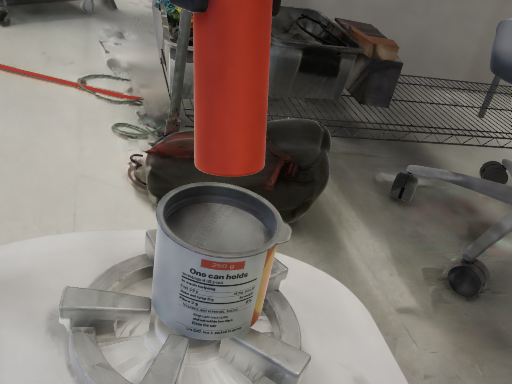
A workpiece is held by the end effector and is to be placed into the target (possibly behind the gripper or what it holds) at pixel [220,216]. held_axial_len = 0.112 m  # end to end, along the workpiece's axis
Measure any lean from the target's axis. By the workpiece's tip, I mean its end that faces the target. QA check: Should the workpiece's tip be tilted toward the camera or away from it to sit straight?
The tip should be tilted 11° away from the camera.

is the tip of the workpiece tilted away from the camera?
no

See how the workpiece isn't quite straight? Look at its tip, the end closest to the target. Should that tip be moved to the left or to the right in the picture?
Left
